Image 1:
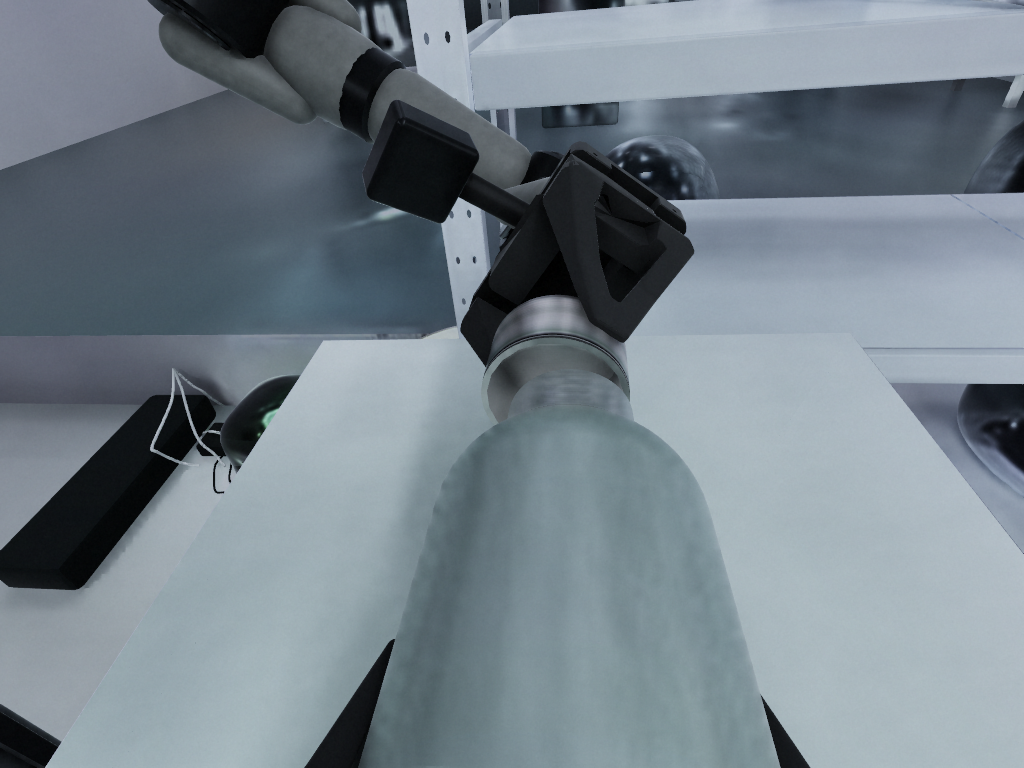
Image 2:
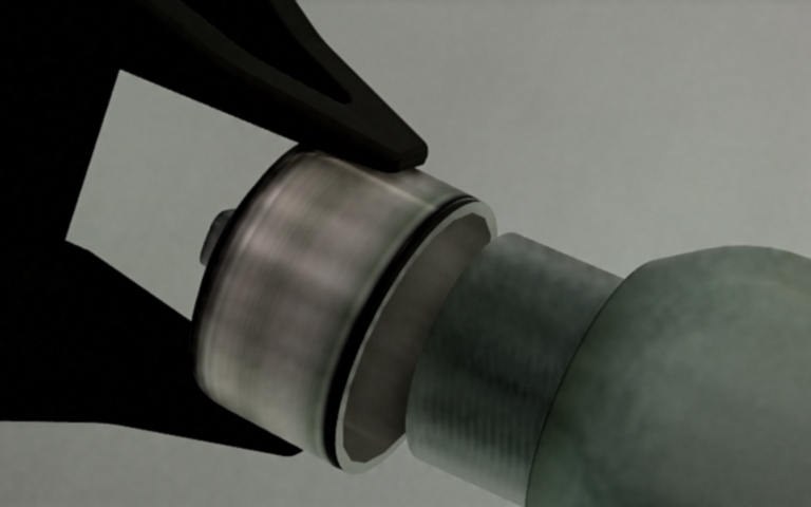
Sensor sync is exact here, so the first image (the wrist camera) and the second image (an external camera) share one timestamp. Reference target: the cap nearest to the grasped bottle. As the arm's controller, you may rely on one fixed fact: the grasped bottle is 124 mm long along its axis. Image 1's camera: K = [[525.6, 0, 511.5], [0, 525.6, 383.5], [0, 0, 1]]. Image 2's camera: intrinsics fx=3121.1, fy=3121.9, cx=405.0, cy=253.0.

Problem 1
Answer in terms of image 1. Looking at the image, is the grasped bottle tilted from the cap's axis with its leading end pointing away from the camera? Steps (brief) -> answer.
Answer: If it were straight, the grasped bottle would be seen about 42° from end-on
It's seen about 38° from end-on
Its rear end leans 42 - 38 = 4° toward the camera, so its leading end points away from the camera
Answer: Yes
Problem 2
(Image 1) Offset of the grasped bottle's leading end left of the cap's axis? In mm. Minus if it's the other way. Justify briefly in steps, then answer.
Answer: Leading end at (569, 421), cap at (554, 399)
Gap along the axis ≈ 6.9 mm
Pushed straight in, it lands at (570, 407)
Its miss has a component of 16.7 px right
Scale that way ≈ 2.89 px/mm
Offset = 16.7 / 2.89 = 5.8 mm
Answer: -5.8
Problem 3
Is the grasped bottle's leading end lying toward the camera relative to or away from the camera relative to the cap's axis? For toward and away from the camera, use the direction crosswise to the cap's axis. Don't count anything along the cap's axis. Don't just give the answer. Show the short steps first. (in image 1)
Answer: Image 1: leading end at (569, 421), cap at (554, 399)
Image 2: leading end at (469, 347), cap at (418, 338)
Let g be the gap along the axis, d the offset away from image 1's camera, and s the offset to the right in image 1
s ≈ 5.8 mm
In image 1 it looks 6.9 mm out along the axis: 0.64 g + 0.77 d - 0.02 s = 6.9
In image 2 it looks 8.5 mm out along the axis: 0.95 g + 0.25 d + 0.18 s = 8.5
Solving: g = 7.0 mm, d = 3.3 mm
Answer: Away
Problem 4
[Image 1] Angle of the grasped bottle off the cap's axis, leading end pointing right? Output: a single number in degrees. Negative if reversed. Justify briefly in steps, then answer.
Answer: Leading end at (569, 421)
50 mm back along its center line: (568, 540)
If it were straight, that would be at (563, 548)
The difference has a component of 3.8 px right
At about 3.84 px/mm, that's 3.8 / 3.84 = 1.0 mm
Its rear end leans asin(1.0 / 50) = 1° that way, so its leading end points left
Answer: -1
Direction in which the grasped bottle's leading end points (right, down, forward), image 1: [0.10, -0.56, 0.82]
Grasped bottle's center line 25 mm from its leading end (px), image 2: (598, 403)
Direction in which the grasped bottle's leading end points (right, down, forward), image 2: [-0.85, -0.37, 0.37]
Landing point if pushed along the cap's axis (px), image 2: (434, 329)
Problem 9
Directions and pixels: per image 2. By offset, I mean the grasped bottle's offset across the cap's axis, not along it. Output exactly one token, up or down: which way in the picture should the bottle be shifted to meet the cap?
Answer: down
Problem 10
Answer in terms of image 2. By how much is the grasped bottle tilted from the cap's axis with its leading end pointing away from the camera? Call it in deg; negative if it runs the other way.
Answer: +3
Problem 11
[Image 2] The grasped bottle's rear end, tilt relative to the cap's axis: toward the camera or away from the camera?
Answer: Toward
